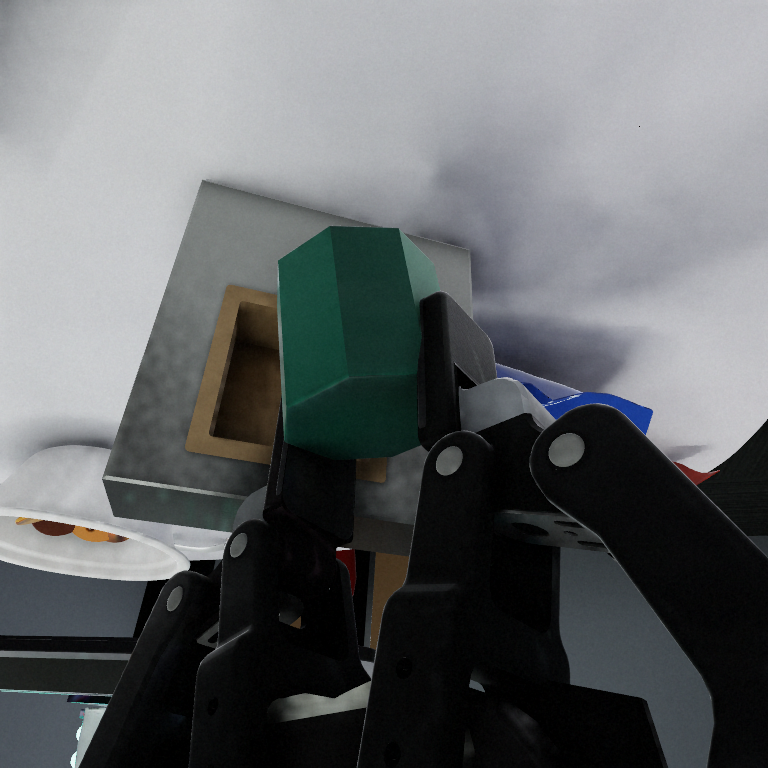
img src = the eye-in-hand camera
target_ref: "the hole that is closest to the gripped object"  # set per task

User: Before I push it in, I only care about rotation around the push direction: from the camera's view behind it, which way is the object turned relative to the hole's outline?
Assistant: Counterclockwise
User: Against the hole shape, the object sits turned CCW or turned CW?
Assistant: CCW
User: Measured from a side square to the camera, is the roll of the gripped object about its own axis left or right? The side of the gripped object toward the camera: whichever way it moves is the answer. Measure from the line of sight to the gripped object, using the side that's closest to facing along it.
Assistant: right
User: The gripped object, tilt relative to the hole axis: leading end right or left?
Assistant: right
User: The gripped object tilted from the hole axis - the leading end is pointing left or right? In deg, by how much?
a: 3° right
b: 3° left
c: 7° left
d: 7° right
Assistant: d
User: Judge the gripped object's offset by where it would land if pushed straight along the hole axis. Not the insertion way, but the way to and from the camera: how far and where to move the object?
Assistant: 8.0 mm farther from the camera
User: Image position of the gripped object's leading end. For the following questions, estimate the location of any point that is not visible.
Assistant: (352, 389)
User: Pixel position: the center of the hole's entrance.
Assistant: (301, 377)
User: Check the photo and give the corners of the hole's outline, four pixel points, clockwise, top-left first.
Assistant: (240, 300), (378, 330), (369, 463), (208, 435)
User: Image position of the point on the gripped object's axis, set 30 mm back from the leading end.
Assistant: (370, 315)
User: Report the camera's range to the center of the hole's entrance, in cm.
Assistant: 16.5 cm
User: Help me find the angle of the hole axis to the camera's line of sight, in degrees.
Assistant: 32°
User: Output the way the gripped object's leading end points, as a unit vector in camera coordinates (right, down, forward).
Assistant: [-0.17, 0.53, 0.83]
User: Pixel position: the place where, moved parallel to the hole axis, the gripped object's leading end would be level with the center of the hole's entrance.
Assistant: (338, 418)
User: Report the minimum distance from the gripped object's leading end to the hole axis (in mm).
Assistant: 16.0 mm
